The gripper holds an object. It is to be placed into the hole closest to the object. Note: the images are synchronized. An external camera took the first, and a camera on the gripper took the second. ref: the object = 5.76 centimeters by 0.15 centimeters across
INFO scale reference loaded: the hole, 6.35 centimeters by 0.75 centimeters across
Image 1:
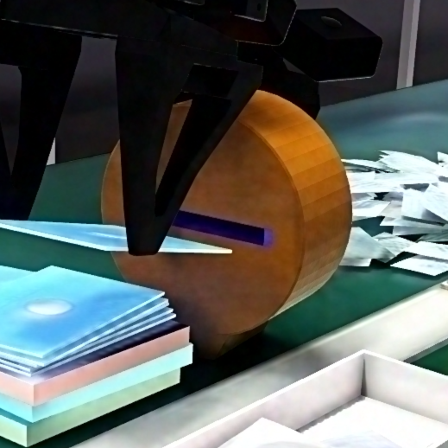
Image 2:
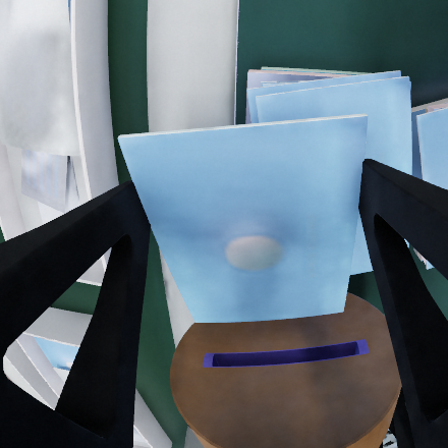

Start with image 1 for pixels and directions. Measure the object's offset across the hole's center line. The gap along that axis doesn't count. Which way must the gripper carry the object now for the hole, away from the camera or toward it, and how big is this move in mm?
Away from the camera, 3.3 mm.
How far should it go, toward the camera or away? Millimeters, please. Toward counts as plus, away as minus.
-3.3 mm
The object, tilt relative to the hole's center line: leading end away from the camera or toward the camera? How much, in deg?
Away, 6°
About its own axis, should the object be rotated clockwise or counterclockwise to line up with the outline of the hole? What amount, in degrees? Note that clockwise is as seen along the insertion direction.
Clockwise, 1°
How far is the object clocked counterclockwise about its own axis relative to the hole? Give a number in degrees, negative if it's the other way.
1
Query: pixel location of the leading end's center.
(172,239)
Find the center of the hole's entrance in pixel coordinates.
(199,223)
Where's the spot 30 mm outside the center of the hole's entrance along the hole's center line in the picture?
(161,239)
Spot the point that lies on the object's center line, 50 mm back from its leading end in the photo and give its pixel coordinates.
(100,236)
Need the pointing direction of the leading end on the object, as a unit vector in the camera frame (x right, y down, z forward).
[0.42, -0.05, 0.91]
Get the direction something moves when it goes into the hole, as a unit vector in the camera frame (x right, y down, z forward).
[0.42, -0.30, 0.86]
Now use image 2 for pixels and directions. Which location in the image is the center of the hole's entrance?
(285,357)
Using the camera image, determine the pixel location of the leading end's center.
(268,319)
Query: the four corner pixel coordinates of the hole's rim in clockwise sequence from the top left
(213,353), (356,341), (360,353), (211,366)
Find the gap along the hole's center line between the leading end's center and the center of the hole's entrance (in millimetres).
27.2 mm
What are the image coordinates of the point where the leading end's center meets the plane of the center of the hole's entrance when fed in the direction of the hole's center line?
(276,358)
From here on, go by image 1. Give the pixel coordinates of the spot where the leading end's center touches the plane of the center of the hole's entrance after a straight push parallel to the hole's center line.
(206,224)
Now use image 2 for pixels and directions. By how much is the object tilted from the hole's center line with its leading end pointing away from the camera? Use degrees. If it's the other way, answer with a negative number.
15
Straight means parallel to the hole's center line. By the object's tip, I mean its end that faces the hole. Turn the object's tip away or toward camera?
toward
